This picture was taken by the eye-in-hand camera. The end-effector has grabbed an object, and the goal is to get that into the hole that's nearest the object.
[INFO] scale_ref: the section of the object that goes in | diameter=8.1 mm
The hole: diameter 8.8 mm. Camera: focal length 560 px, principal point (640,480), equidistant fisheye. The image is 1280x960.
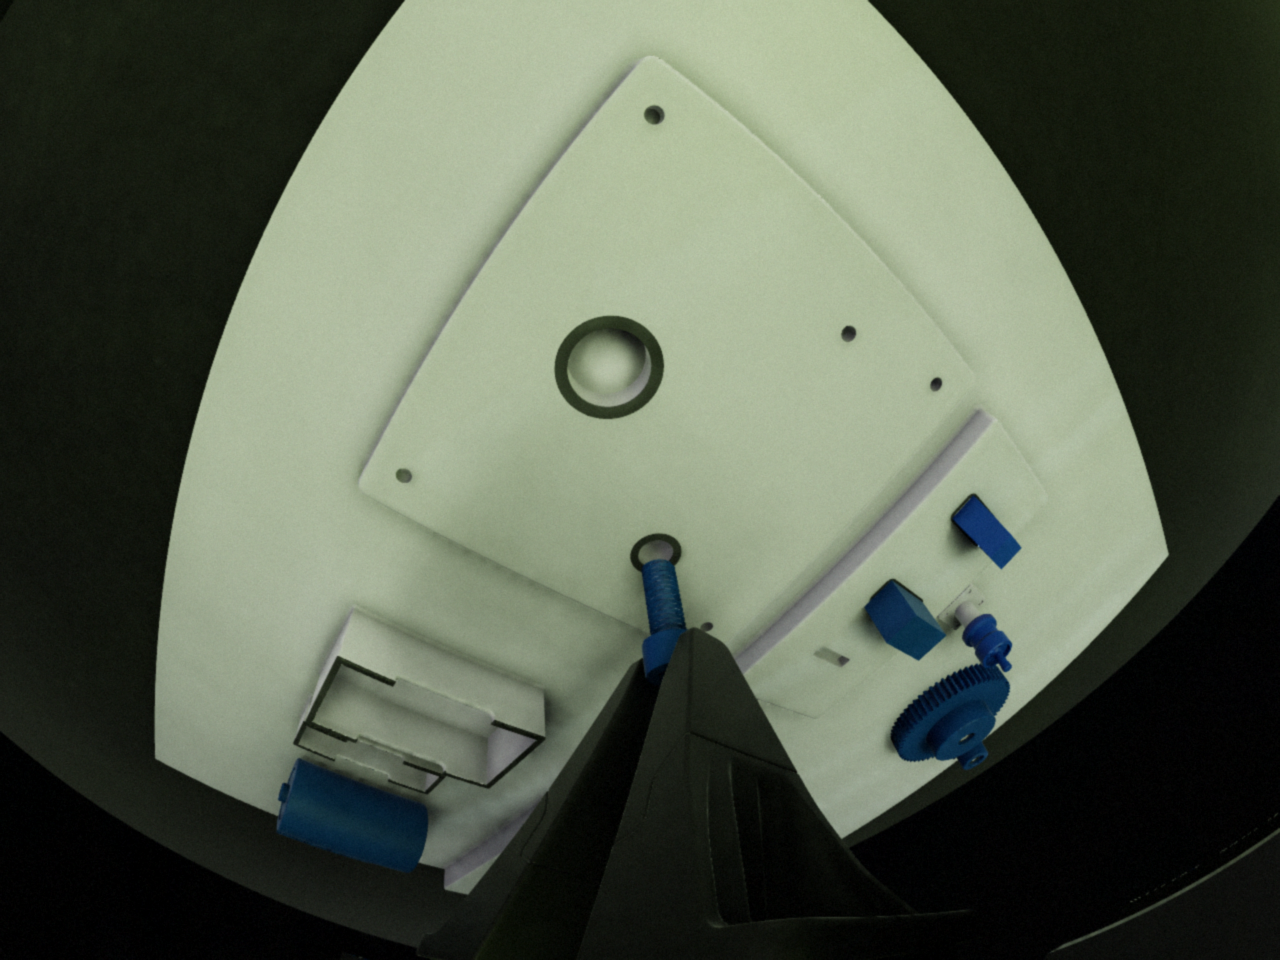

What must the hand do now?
Tilt the object's tail end 4° right and 13° to the near side, pivoting on its leading end. Then push it straight in.
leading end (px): (658,569)
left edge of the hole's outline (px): (638,559)
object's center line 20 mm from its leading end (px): (670,641)
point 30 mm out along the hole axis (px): (679,642)
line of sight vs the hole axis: 39°
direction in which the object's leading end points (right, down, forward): [-0.11, -0.70, 0.71]
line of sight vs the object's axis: 54°
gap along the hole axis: 5 mm
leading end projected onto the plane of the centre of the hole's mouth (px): (654,555)
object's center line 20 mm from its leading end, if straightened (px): (673,627)
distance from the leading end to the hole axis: 1 mm
